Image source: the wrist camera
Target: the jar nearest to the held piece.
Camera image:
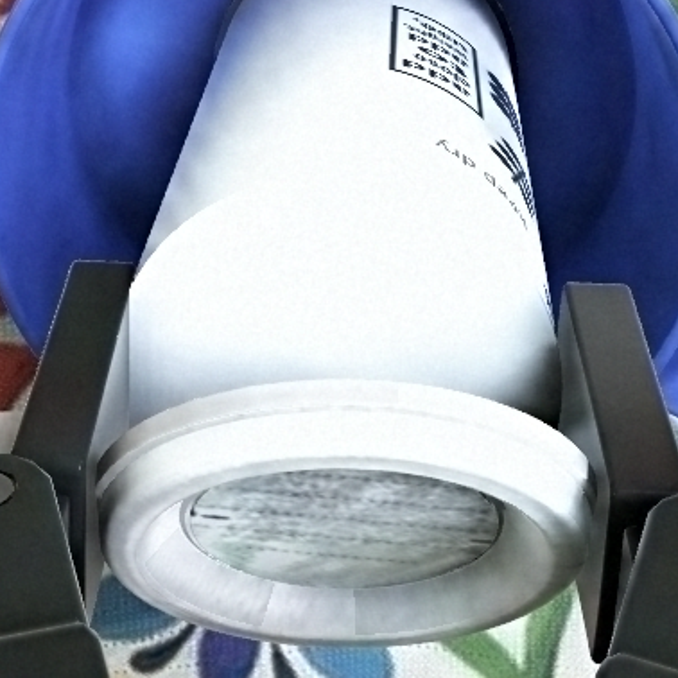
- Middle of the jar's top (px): [333, 386]
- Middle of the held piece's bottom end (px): [343, 501]
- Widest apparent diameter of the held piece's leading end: 508 px
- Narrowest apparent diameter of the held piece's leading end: 222 px
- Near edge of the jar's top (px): [350, 174]
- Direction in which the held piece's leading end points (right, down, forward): [0.02, -0.75, 0.67]
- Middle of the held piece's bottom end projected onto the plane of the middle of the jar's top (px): [349, 413]
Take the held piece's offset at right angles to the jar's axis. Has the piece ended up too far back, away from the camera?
Yes
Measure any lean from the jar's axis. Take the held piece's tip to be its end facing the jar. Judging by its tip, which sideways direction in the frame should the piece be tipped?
Right
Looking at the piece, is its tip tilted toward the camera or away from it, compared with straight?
toward
